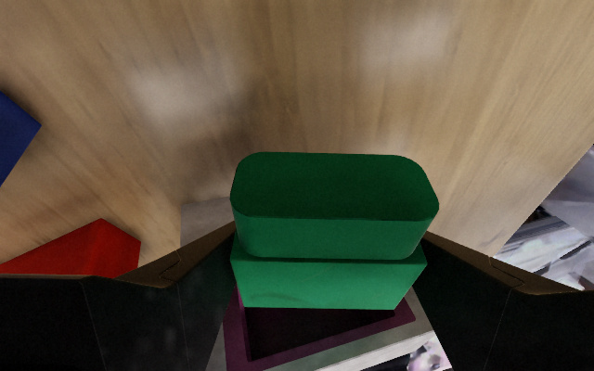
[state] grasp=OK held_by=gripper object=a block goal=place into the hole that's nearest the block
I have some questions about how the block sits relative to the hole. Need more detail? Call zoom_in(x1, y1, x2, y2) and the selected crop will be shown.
zoom_in(110, 81, 400, 371)
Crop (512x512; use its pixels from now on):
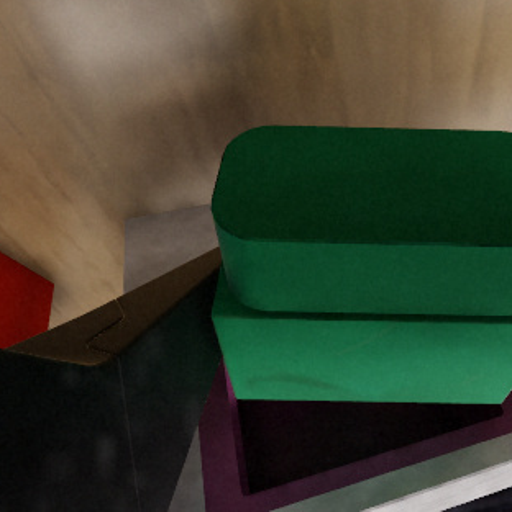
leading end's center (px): (366, 339)
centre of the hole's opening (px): (358, 383)
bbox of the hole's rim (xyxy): [222, 298, 505, 497]
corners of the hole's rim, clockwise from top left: (222, 353), (445, 298), (505, 414), (241, 497)
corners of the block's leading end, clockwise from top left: (251, 284), (475, 289), (503, 404), (234, 399)
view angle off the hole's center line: 22.5°
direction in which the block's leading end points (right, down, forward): [-0.02, 0.71, 0.71]
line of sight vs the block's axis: 27.4°
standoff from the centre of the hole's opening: 0.010 m
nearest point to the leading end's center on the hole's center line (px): (361, 365)
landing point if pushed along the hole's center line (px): (363, 357)

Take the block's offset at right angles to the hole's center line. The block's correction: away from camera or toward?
Toward the camera.

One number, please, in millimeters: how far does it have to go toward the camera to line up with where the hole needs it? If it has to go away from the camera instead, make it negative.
+7 mm

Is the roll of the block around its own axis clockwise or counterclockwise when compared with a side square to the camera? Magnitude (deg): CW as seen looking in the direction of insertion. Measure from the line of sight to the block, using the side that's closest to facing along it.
11.3° counterclockwise

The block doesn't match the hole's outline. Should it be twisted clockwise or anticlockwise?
anticlockwise

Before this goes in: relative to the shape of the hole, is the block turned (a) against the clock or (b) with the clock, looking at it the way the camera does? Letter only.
b

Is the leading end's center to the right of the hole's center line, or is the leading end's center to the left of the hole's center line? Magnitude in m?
0.000 m
